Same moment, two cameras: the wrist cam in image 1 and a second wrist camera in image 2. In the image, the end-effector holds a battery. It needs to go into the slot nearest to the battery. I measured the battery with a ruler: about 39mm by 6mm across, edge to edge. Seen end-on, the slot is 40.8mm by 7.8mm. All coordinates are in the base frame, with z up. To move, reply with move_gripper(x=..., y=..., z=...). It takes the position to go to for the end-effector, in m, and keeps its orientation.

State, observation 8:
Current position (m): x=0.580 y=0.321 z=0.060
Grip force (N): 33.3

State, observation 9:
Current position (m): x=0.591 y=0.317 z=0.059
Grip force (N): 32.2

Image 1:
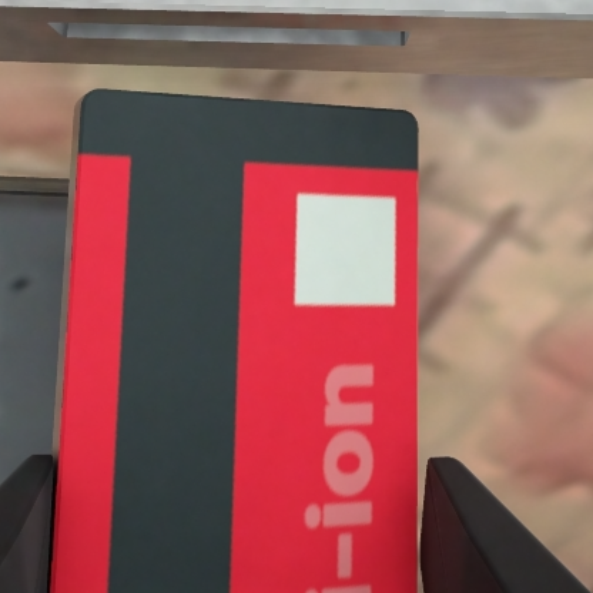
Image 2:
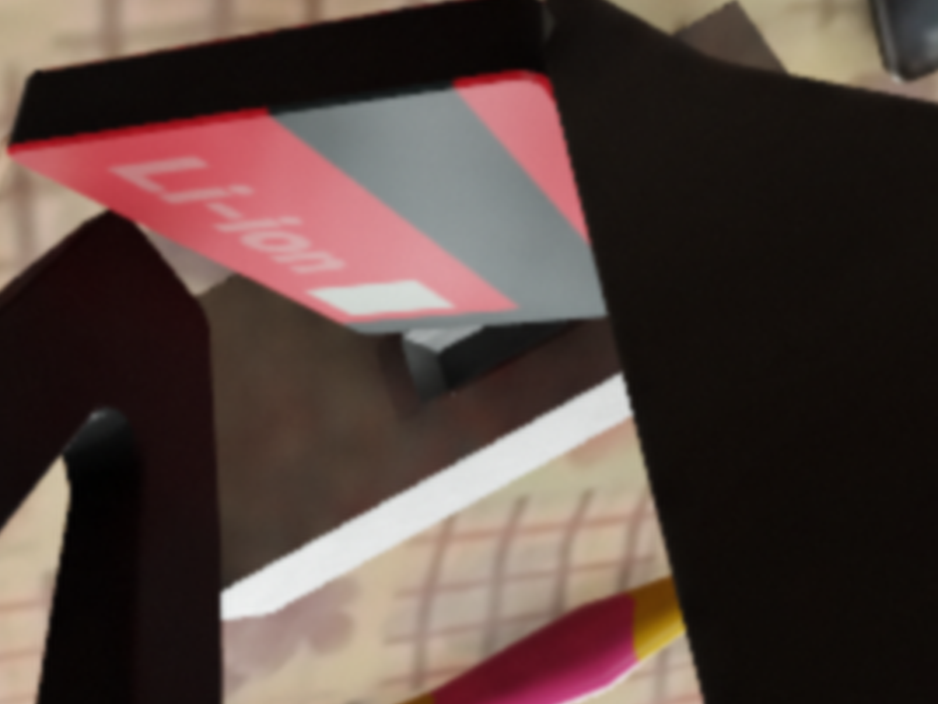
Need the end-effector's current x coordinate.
0.591 m
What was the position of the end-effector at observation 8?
x=0.580 y=0.321 z=0.060
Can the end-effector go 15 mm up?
move_gripper(x=0.591, y=0.317, z=0.074)
